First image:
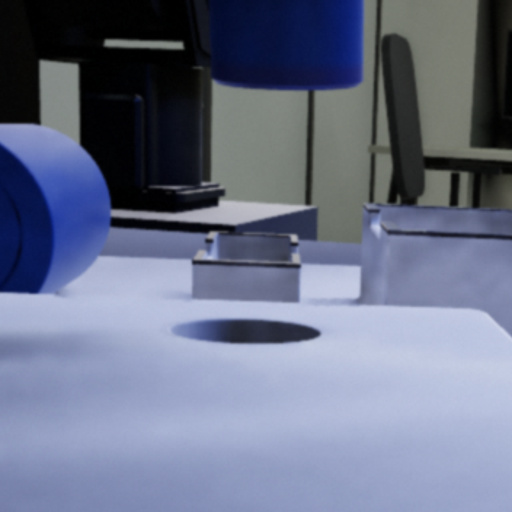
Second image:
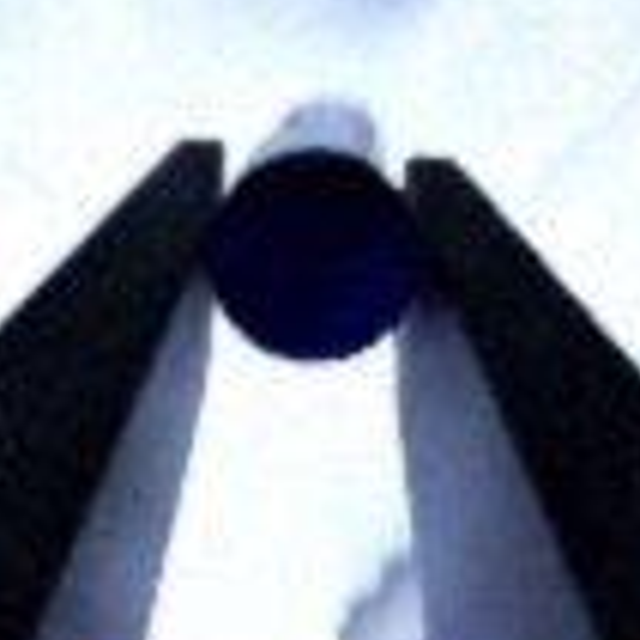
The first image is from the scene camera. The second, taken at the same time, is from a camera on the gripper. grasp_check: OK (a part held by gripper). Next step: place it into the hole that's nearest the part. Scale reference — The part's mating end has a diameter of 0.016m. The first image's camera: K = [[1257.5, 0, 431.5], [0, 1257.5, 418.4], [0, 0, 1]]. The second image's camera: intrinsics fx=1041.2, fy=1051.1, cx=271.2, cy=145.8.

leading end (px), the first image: (287, 83)
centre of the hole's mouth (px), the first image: (245, 330)
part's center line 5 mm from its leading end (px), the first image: (287, 34)
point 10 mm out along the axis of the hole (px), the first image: (247, 241)
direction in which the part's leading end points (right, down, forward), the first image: [-0.03, 0.94, 0.34]
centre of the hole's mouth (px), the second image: (329, 151)
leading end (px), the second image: (304, 190)
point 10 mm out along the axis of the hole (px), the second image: (336, 163)
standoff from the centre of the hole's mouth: 27 mm
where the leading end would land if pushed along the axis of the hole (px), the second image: (292, 154)
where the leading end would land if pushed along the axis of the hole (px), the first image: (281, 337)
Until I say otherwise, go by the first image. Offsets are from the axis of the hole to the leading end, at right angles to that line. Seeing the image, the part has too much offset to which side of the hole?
The right
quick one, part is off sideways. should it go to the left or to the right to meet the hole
to the left
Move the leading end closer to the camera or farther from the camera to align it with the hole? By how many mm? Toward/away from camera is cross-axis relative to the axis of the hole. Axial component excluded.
4 mm farther
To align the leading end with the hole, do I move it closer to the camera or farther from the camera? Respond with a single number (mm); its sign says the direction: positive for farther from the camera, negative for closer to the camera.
4
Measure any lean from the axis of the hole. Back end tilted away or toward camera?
toward
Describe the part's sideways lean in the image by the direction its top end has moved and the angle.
Left, 2°
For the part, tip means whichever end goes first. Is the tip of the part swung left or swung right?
It's swung right.
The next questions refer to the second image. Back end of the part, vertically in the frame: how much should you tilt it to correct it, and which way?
6°, down
